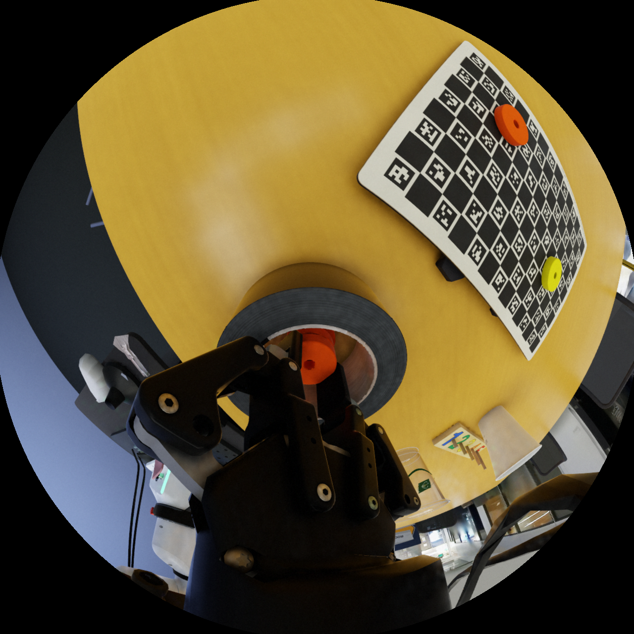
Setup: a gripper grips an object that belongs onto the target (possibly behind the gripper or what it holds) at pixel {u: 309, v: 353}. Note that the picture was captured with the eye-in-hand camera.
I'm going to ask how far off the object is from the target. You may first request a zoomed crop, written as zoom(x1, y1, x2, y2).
zoom(270, 300, 370, 400)
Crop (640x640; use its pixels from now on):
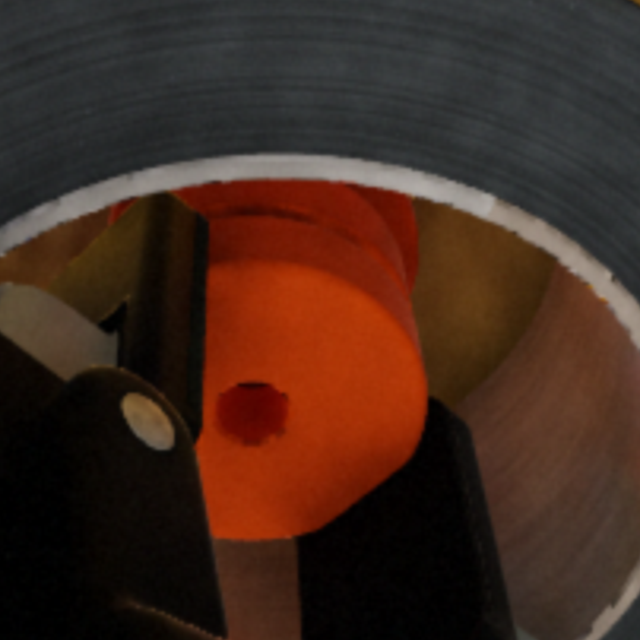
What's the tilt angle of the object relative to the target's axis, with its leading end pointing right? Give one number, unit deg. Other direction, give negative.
+1
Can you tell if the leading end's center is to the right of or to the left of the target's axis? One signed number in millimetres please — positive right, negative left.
+0.1
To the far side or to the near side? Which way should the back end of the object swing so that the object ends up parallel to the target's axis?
Far side
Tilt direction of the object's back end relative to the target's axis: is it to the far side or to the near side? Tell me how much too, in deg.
Near side, 3°
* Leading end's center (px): [251, 357]
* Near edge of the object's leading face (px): [246, 212]
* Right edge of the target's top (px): [416, 336]
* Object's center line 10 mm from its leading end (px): [252, 414]
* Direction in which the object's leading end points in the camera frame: [-0.04, -0.42, 0.91]
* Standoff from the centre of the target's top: 2.6 mm
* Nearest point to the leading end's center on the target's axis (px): [250, 358]
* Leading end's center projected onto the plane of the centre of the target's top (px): [250, 343]
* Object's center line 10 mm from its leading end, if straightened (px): [253, 418]
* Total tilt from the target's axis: 3°
